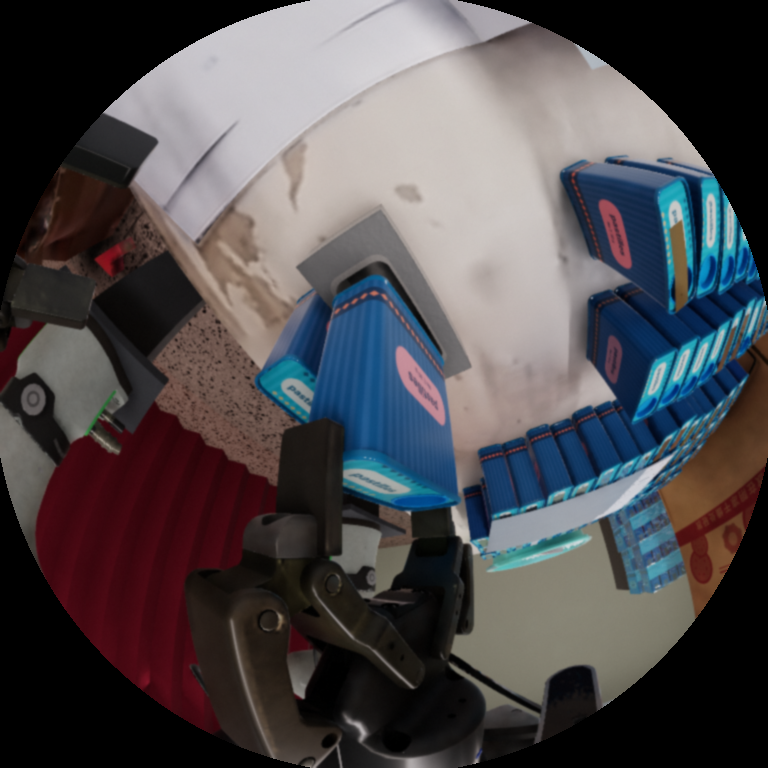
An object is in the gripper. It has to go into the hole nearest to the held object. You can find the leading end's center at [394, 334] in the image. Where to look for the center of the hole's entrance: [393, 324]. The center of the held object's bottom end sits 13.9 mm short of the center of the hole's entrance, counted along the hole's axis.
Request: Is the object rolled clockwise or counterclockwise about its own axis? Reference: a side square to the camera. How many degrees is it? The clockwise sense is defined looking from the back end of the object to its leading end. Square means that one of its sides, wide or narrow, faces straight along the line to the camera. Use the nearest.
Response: counterclockwise, 31°

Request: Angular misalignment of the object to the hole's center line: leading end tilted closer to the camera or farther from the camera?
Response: closer

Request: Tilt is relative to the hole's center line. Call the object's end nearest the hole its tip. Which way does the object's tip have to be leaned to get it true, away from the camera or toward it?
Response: Away

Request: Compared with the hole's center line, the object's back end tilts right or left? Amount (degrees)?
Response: left, 2°

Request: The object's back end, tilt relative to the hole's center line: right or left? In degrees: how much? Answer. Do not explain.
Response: left, 2°

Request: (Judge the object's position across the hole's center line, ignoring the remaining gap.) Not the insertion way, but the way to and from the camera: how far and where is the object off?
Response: 1.5 mm too close to the camera

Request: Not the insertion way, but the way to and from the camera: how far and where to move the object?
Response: 1.5 mm farther from the camera
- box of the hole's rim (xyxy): [336, 262, 441, 374]
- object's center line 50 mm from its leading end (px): [394, 405]
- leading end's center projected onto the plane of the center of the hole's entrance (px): [393, 322]
